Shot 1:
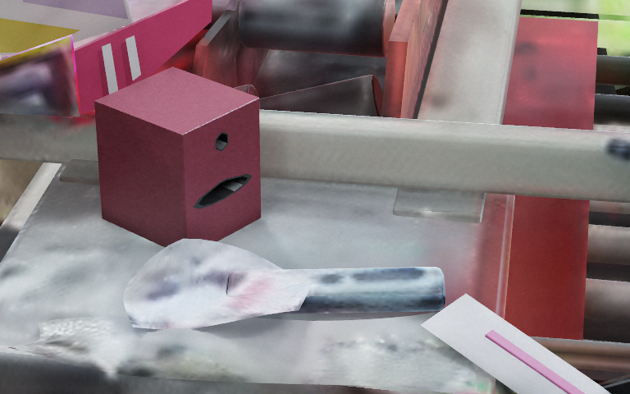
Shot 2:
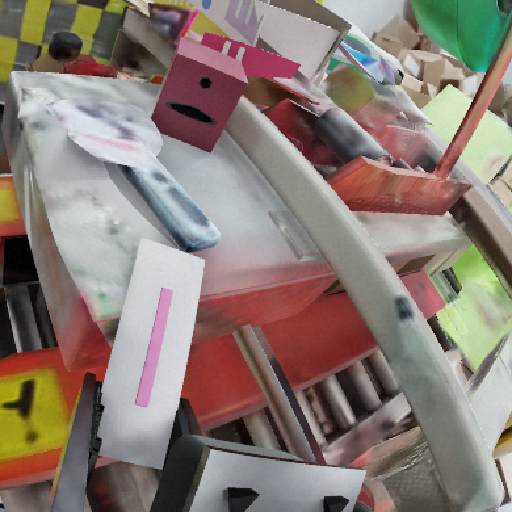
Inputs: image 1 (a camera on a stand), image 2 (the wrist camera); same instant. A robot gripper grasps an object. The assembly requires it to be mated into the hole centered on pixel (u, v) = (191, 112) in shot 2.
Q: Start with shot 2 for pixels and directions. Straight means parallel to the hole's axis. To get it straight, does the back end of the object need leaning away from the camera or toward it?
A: Toward the camera
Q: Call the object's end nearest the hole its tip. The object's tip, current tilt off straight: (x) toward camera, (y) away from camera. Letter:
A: x
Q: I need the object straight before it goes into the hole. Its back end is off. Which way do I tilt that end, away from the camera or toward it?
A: Toward the camera.
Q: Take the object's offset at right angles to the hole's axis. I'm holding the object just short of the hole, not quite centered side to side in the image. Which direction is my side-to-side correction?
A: Rightward.
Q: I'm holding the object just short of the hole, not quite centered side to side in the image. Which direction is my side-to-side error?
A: Leftward.
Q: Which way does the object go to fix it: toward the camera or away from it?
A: Toward the camera, 14.4 mm.
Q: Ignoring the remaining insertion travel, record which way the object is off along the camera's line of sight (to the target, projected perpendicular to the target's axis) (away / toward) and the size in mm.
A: Away, 14.4 mm
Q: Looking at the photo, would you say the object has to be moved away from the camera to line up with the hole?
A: No
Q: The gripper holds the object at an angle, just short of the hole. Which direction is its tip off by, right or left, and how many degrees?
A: Right, 4.4 degrees
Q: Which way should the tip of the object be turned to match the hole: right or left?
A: Left
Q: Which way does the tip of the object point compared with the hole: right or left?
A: Right
